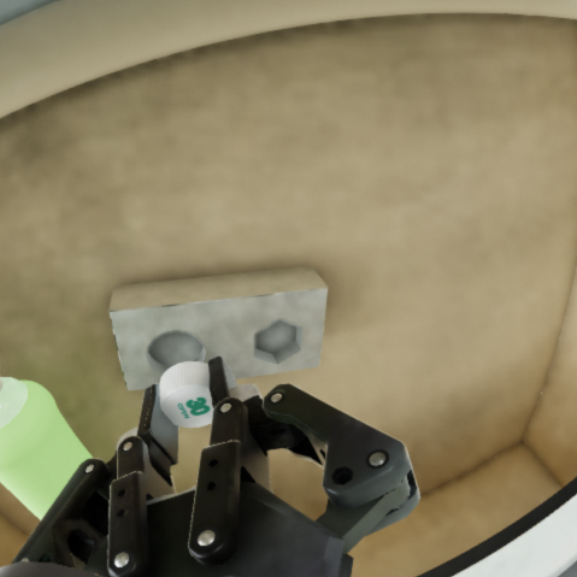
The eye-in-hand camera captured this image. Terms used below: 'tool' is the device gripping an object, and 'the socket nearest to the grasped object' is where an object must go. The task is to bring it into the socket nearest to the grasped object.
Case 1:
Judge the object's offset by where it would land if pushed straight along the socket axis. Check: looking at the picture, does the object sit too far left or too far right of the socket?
Too far right
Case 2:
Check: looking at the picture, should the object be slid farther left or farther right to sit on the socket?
Farther left
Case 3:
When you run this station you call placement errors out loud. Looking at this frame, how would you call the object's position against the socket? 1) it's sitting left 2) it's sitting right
2
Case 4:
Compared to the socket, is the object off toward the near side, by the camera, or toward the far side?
Toward the far side, 1.6 mm.
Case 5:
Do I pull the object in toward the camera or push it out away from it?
Pull it in toward the camera, 1.6 mm.
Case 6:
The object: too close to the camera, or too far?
Too far
